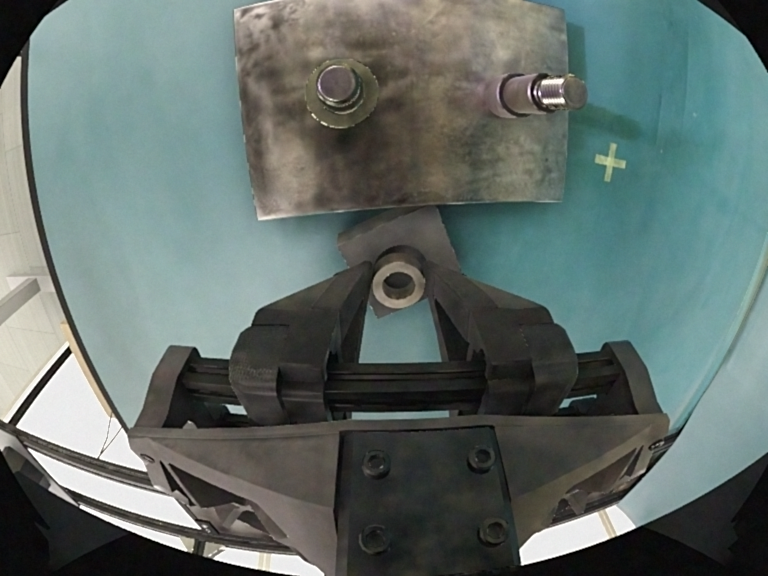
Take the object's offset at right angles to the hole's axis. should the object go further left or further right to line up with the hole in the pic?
further right
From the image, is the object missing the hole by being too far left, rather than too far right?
Yes
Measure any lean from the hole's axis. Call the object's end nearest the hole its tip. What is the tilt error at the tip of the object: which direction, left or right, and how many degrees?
Right, 4.6°
